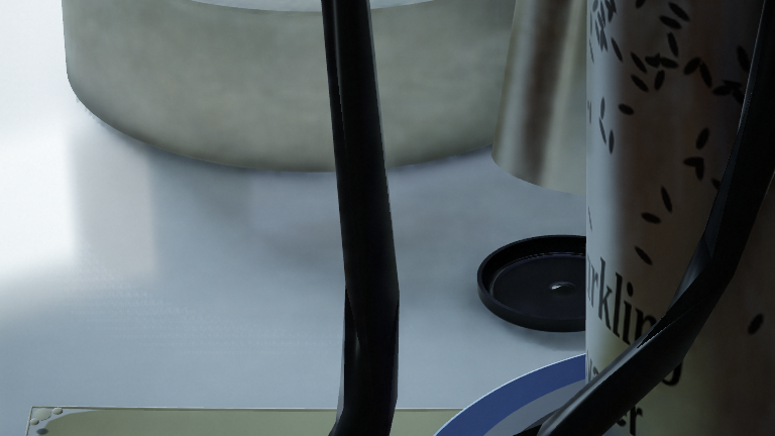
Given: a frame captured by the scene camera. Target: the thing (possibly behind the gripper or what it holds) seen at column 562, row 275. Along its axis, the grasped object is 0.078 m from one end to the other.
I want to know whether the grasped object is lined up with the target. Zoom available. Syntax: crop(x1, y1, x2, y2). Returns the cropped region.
crop(440, 100, 750, 410)
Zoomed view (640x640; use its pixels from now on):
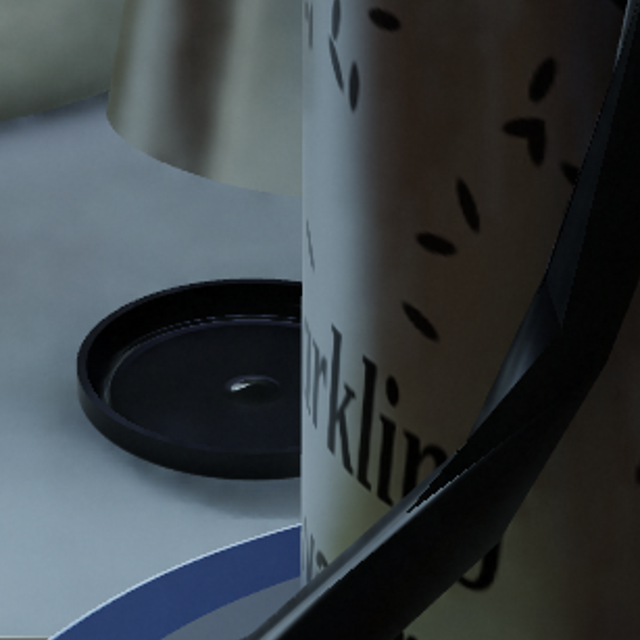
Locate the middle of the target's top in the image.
[253, 363]
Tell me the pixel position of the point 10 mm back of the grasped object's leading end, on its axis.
[295, 33]
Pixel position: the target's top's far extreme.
[253, 277]
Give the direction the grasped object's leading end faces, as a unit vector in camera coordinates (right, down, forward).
[-0.14, 0.93, 0.34]
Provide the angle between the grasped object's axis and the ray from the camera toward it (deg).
71
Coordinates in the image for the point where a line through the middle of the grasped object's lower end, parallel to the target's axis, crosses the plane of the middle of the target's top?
[277, 353]
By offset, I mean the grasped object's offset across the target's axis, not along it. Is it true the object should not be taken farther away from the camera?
Yes
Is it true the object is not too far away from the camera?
No
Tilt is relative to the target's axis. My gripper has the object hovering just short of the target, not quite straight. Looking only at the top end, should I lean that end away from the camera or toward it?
Toward the camera.
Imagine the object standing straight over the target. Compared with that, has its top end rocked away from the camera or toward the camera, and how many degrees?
Away from the camera, 8 degrees.
